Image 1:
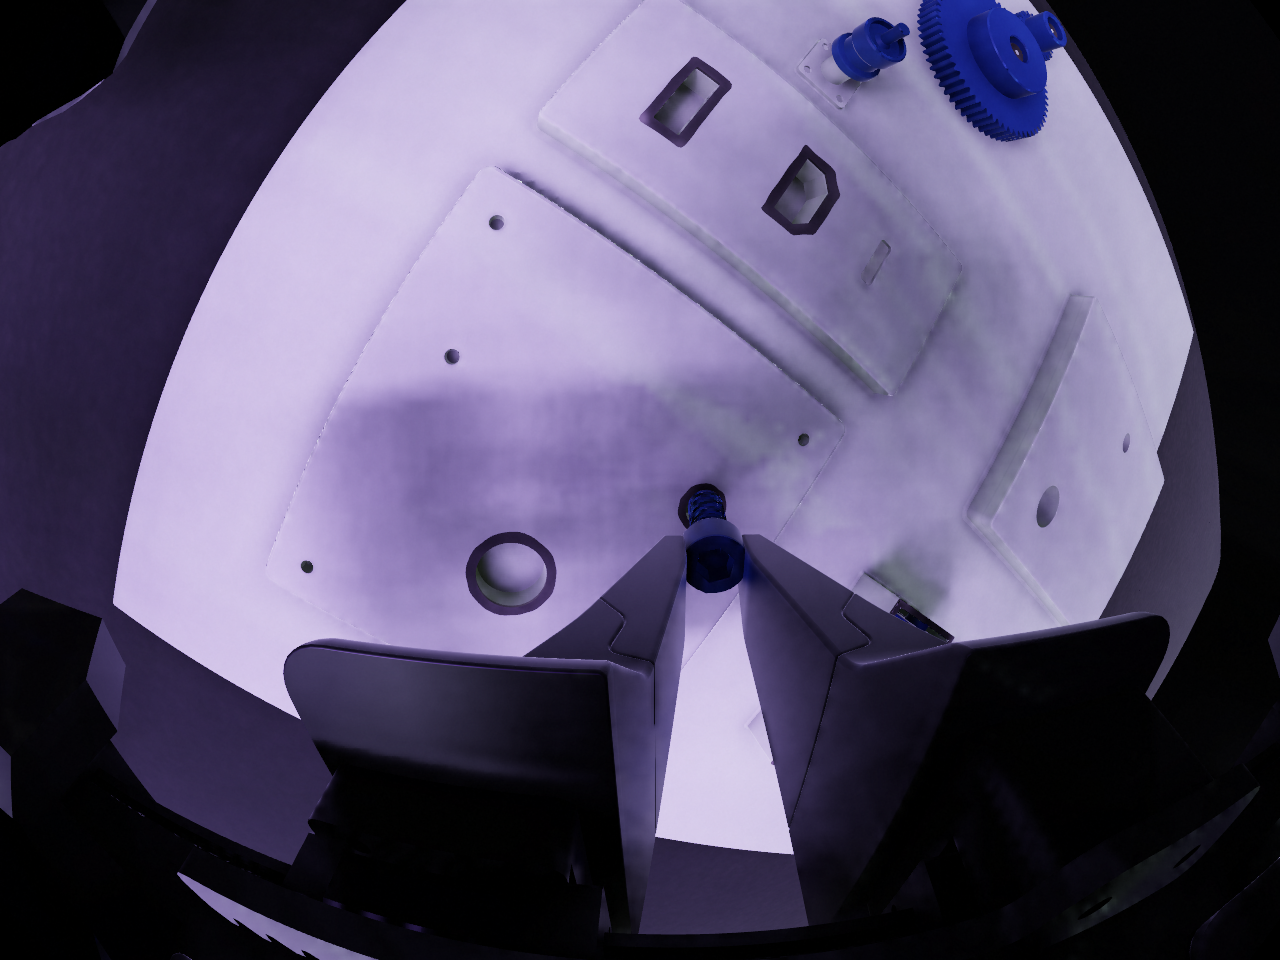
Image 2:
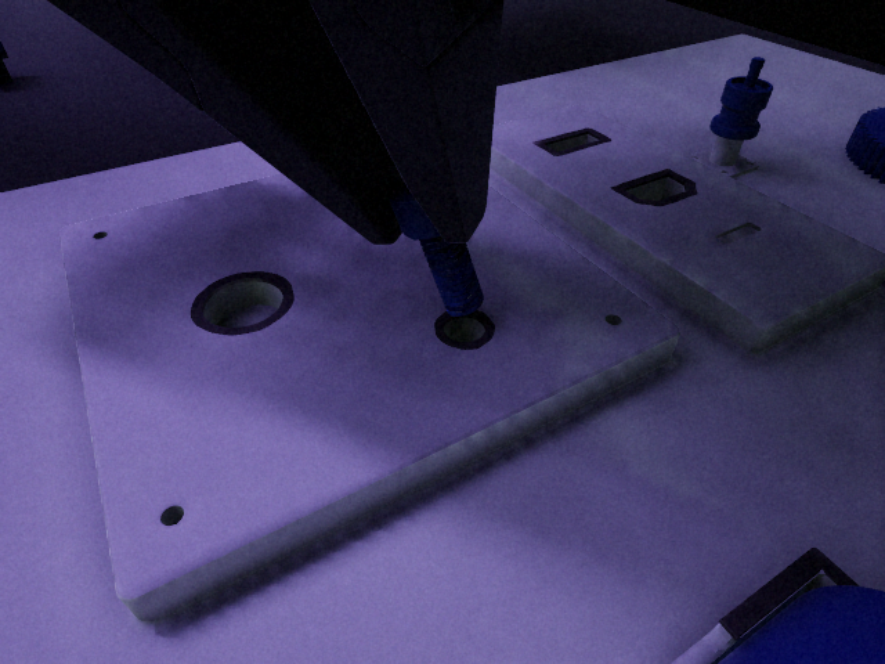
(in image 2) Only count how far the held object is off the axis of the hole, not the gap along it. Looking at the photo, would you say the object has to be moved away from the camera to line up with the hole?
No
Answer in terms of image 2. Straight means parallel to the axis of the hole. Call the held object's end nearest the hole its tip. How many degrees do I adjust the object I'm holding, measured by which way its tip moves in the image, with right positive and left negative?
-18°
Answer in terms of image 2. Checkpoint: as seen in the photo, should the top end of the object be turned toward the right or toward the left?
right
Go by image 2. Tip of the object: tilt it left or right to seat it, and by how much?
Left by 18°
